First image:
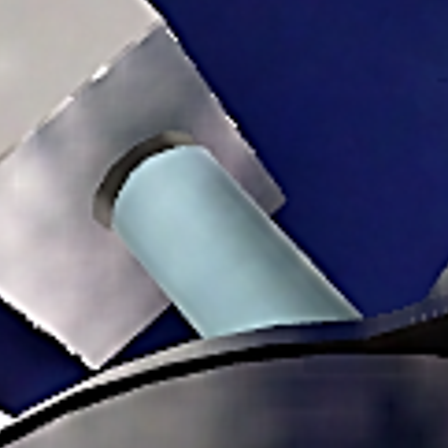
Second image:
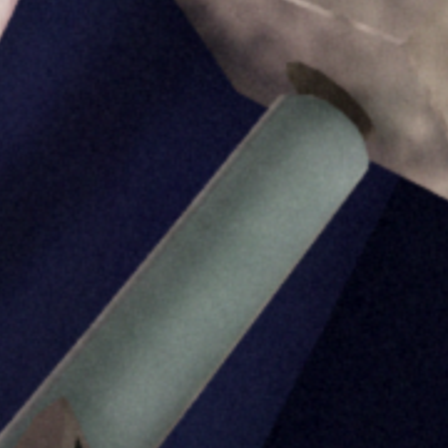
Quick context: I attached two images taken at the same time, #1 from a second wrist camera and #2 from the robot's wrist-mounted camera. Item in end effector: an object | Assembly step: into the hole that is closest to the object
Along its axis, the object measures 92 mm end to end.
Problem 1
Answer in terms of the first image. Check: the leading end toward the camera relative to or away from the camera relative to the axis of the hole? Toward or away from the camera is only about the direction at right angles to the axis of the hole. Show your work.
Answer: The first image: leading end at (154, 182), hole at (146, 181)
The second image: leading end at (333, 120), hole at (330, 101)
Let g be the gap along the axis, d the offset away from the first image's camera, and s the offset to the right in the first image
s ≈ 0.8 mm
In the first image it looks 0.8 mm out along the axis: 0.85 g + 0.53 d = 0.8
In the second image it looks 2.2 mm across the axis (right is positive): -0.75 d + 0.66 s = 2.2
Solving: g = 2.3 mm, d = -2.2 mm
So: Toward
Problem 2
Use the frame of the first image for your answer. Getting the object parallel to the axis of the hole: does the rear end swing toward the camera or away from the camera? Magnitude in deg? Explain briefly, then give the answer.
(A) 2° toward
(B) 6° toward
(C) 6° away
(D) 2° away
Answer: If it were straight, the object would be seen about 58° from end-on
It's seen about 56° from end-on
Its rear end leans 58 - 56 = 2° toward the camera, so its leading end points away from the camera
So: D
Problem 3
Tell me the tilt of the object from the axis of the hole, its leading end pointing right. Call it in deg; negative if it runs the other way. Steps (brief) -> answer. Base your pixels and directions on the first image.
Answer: Leading end at (154, 182)
20 mm back along its center line: (234, 276)
If it were straight, that would be at (237, 276)
The difference has a component of 2.2 px left
At about 7.34 px/mm, that's 2.2 / 7.34 = 0.3 mm
Its rear end leans asin(0.3 / 20) = 1° that way, so its leading end points right
So: 1
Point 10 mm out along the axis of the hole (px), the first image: (186, 227)
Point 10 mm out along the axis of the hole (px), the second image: (291, 148)
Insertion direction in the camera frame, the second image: [0.64, -0.68, 0.36]
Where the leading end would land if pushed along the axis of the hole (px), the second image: (342, 109)
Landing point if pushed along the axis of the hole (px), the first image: (145, 171)
